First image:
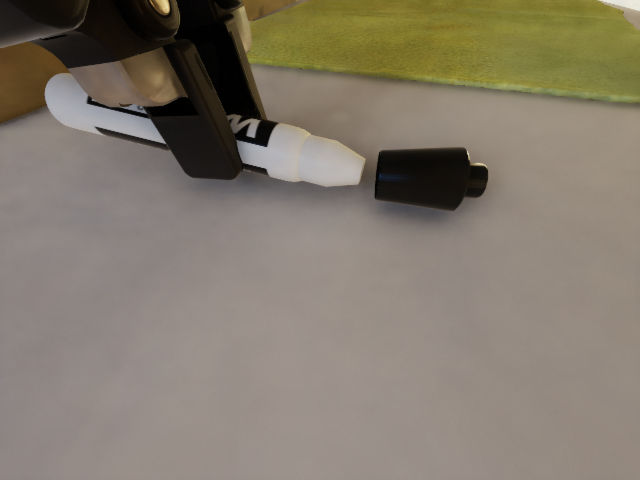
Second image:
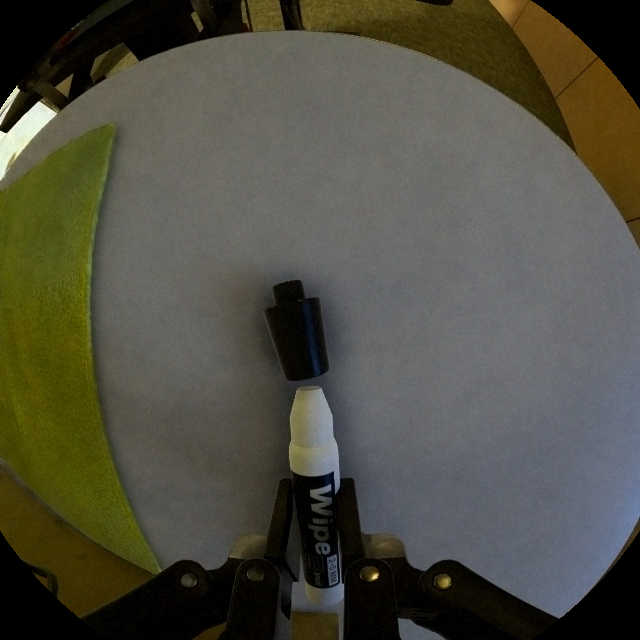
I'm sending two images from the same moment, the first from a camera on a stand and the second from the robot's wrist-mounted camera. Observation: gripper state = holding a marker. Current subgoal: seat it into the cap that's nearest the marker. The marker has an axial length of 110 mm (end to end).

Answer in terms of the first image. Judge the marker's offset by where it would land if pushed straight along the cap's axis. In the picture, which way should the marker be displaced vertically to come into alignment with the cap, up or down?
Down
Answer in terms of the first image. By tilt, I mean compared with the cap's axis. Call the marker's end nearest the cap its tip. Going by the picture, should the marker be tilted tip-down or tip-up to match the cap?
tip-up
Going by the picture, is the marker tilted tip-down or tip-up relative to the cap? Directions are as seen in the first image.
tip-down
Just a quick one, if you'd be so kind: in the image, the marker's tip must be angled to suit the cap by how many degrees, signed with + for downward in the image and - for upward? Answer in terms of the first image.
-10.3°
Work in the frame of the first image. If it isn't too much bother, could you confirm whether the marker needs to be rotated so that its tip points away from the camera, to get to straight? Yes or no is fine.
Yes
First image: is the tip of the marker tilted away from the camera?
no
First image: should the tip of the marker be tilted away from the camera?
yes
